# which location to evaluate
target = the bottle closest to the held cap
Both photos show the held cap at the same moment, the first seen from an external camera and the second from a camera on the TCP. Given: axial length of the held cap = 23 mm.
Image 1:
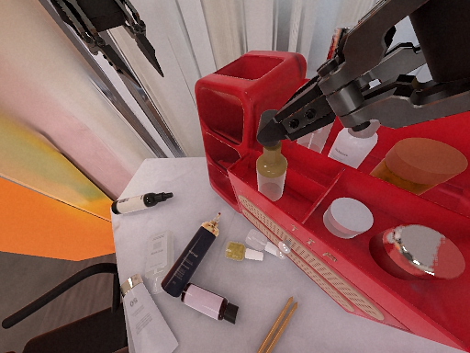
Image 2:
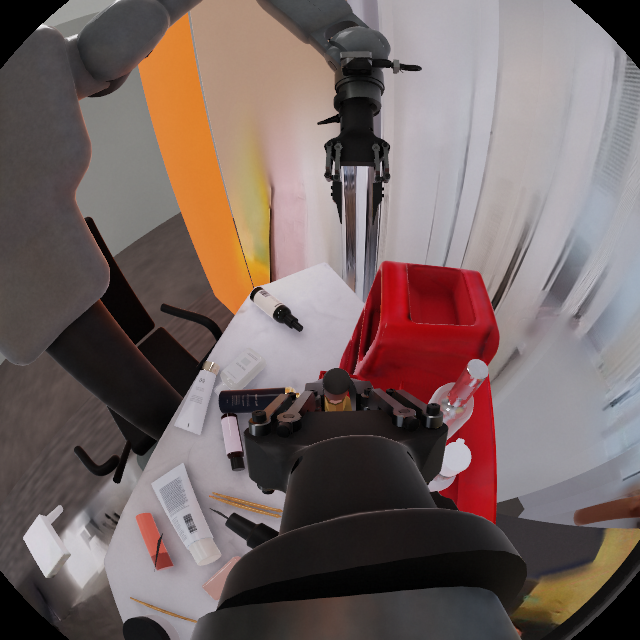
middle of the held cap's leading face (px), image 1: [267, 138]
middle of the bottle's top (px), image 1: [272, 144]
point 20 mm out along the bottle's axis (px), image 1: [273, 126]
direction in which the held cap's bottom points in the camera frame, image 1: [-0.05, 0.53, 0.84]
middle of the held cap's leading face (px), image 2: [335, 388]
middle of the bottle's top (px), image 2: [335, 396]
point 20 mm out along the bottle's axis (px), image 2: [334, 385]
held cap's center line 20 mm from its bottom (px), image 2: [336, 381]
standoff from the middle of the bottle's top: 4.5 mm
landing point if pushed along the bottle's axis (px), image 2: [335, 390]
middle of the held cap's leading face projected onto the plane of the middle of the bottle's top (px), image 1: [267, 142]
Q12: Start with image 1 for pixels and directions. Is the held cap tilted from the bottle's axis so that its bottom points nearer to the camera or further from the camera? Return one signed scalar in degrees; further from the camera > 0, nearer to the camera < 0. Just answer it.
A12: +3
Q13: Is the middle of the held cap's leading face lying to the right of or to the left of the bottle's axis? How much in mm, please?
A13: left, 4.4 mm
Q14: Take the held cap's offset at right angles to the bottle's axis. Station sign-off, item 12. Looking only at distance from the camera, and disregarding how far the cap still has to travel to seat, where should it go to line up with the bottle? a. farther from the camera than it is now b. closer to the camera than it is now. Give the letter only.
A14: b
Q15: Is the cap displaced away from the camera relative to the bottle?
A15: Yes
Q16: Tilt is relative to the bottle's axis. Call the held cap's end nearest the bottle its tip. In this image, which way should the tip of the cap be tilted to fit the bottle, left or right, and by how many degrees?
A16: Right, 13 degrees
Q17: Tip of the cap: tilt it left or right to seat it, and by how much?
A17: Right by 13°
